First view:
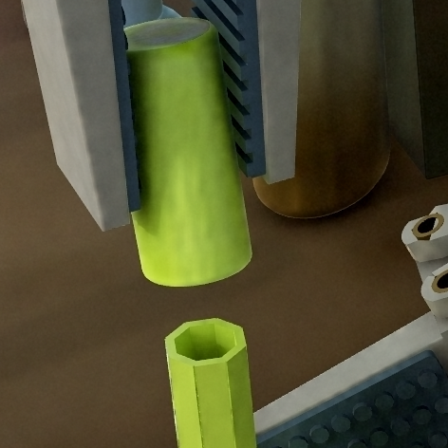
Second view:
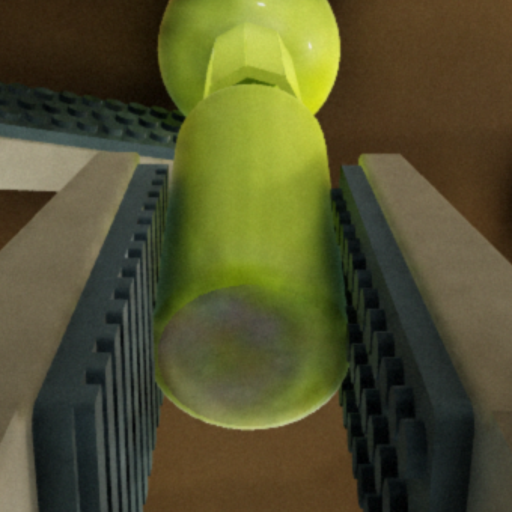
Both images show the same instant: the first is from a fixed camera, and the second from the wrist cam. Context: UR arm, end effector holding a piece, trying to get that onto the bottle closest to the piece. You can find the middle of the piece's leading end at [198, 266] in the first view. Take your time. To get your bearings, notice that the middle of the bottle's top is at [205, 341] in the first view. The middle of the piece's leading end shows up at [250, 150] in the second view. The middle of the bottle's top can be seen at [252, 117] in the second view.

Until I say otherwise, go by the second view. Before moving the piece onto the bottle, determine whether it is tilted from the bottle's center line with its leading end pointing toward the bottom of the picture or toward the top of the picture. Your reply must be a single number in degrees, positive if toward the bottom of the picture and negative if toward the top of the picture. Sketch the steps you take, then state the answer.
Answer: Leading end at [250, 150]
30 mm back along its center line: [249, 311]
If it were straight, that would be at [256, 245]
The difference has a component of 69.1 px toward the bottom of the picture
At about 10.65 px/mm, that's 69.1 / 10.65 = 6.5 mm
Its tail end leans asin(6.5 / 30) = 13° that way, so its leading end points toward the top of the picture
Answer: -13
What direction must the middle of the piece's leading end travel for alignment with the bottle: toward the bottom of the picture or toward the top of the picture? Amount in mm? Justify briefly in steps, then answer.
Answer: Leading end at [250, 150], bottle at [252, 117]
Gap along the axis ≈ 13.5 mm
Pushed straight on, it lands at [249, 121]
Its miss has a component of 4.1 px toward the bottom of the picture
Scale that way ≈ 7.99 px/mm
Offset = 4.1 / 7.99 = 0.5 mm
Answer: Up, 0.5 mm
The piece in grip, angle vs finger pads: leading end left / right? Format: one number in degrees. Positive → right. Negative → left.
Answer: 0
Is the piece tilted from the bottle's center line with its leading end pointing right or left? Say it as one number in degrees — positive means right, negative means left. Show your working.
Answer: Leading end at [250, 150]
30 mm back along its center line: [249, 311]
If it were straight, that would be at [256, 245]
The difference has a component of 6.9 px left
At about 11.53 px/mm, that's 6.9 / 11.53 = 0.6 mm
Its tail end leans asin(0.6 / 30) = 1° that way, so its leading end points right
Answer: 1
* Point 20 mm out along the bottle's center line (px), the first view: [192, 232]
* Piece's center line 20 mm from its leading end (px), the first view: [176, 141]
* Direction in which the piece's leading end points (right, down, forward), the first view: [0.16, 0.92, 0.36]
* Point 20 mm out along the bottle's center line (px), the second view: [255, 162]
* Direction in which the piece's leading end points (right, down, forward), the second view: [0.00, -0.61, 0.80]
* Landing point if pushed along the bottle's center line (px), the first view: [206, 339]
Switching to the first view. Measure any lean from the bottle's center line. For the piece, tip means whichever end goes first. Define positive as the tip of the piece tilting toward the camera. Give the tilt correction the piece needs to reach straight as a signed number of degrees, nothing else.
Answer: -12
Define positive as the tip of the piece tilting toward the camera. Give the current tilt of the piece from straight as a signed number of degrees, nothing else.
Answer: 12
